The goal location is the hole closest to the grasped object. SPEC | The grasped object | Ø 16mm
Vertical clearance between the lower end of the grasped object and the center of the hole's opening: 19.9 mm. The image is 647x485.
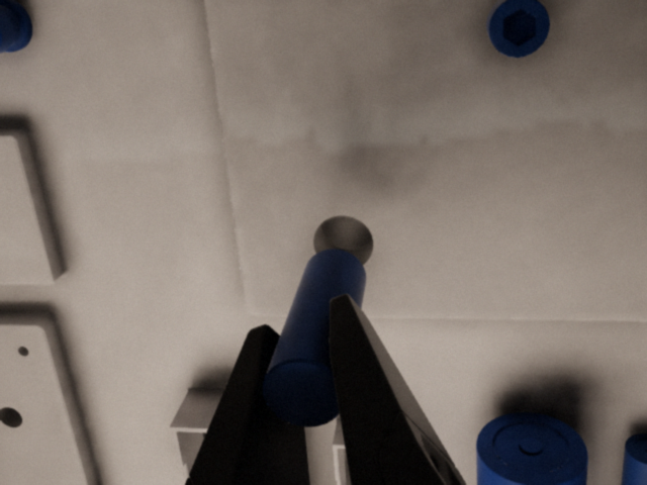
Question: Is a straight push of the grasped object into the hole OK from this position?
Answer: Yes. It's lined up and straight, so guide it straight in.

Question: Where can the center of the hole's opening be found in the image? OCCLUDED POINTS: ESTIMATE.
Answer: (343,243)

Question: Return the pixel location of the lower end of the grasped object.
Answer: (335,276)

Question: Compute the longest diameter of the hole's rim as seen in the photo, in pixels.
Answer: 60 px

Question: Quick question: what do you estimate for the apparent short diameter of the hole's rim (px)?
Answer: 53 px

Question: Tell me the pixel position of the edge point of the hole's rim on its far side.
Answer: (336,269)

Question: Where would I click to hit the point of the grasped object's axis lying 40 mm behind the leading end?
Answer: (310,367)

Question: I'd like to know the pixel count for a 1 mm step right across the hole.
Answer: 3.5

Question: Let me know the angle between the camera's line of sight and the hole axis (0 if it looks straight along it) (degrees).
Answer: 26°

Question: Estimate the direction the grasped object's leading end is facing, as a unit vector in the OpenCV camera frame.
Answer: [0.14, -0.41, 0.90]
